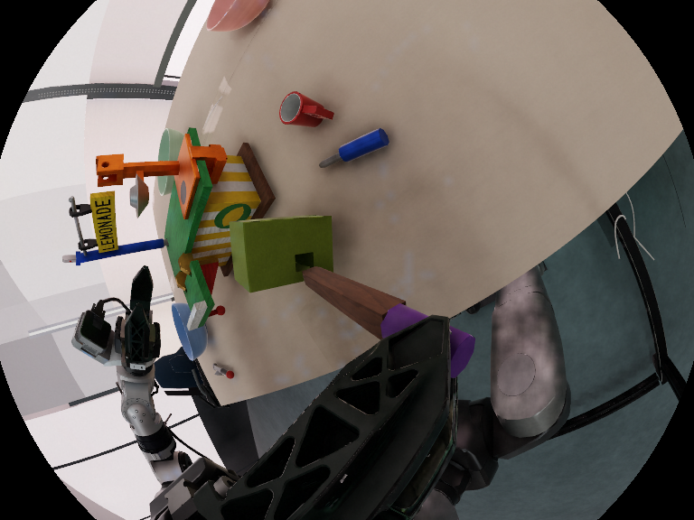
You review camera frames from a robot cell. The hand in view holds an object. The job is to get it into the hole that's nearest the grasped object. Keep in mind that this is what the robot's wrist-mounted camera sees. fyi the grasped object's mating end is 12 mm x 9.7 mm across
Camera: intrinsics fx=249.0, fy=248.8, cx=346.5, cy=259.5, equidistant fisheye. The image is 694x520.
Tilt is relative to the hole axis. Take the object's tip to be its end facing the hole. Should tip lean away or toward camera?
toward
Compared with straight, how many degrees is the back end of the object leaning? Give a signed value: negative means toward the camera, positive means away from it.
-4.3°
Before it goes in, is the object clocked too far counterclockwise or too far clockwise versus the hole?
counterclockwise
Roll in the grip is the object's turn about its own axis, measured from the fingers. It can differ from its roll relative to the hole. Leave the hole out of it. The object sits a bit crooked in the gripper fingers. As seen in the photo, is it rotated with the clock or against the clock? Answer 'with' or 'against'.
with
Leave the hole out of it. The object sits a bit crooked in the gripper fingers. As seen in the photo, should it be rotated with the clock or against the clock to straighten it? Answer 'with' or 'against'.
against
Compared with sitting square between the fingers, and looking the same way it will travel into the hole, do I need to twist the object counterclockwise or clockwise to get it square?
counterclockwise
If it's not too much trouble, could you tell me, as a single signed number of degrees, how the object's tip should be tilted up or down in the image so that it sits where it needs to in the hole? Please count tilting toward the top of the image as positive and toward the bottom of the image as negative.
-4.5°
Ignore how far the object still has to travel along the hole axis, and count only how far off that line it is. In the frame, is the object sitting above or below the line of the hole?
Below
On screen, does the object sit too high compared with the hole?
No
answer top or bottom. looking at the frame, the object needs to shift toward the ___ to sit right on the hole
top
